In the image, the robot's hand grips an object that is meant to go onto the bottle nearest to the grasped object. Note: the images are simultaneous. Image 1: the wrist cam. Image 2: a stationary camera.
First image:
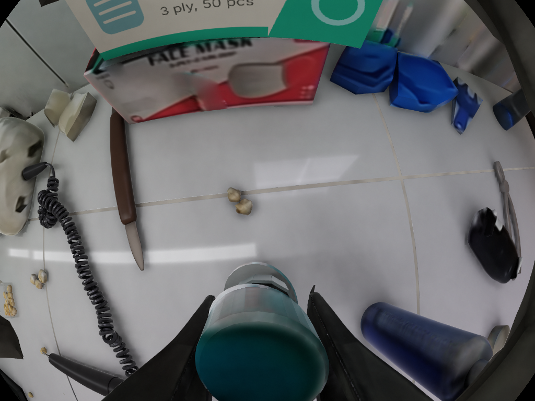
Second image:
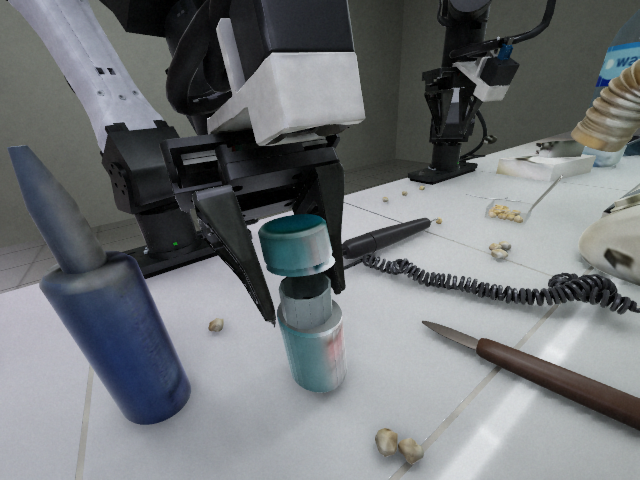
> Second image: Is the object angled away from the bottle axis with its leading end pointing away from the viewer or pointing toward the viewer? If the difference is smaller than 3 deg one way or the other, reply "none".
toward
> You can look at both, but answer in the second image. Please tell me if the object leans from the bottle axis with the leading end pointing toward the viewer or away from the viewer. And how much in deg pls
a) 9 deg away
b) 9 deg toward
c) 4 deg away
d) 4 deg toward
b
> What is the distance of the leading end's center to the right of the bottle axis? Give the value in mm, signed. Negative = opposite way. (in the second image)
-1.3
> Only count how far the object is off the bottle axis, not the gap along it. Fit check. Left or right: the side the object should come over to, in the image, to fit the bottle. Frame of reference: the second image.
Right
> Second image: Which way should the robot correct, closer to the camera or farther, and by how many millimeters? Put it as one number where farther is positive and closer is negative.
-4.5 mm
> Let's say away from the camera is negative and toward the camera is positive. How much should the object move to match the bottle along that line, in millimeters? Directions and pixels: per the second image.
+4.5 mm
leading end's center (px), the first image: (259, 337)
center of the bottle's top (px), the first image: (261, 315)
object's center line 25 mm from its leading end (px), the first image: (255, 384)
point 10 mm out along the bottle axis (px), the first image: (260, 323)
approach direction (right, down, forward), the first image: [-0.01, 0.22, 0.98]
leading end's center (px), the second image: (300, 262)
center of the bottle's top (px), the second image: (304, 284)
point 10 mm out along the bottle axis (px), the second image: (303, 270)
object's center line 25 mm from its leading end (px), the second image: (293, 220)
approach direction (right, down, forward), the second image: [0.07, 0.89, 0.44]
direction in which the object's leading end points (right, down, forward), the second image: [0.13, 0.95, 0.30]
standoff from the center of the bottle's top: 12.8 mm
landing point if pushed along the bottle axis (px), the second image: (302, 280)
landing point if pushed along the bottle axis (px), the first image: (260, 325)
